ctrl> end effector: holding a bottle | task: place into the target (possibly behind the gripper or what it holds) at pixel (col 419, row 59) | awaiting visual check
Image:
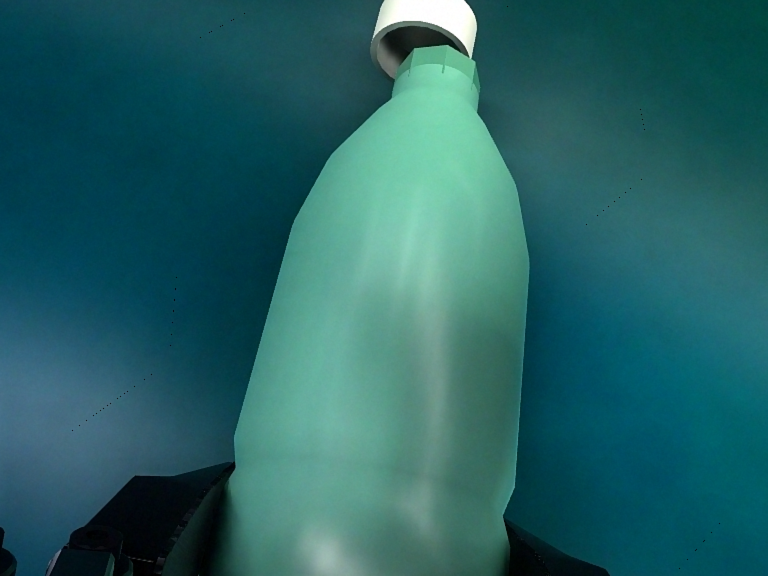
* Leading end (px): [438, 77]
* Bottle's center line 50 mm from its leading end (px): [415, 214]
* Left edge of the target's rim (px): [376, 49]
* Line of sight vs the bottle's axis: 43.7°
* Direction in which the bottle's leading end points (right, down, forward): [0.16, -0.86, 0.48]
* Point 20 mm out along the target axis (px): [407, 113]
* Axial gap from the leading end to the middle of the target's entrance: 6 mm
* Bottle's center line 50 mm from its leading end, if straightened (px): [407, 224]
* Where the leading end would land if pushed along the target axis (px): [441, 63]
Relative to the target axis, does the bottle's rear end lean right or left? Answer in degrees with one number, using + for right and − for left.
1.4
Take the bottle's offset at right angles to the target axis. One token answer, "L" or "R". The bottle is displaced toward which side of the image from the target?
R
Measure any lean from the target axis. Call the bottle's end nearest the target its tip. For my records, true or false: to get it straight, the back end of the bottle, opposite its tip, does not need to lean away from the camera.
False
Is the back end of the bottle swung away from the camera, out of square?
No
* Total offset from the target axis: 7 mm
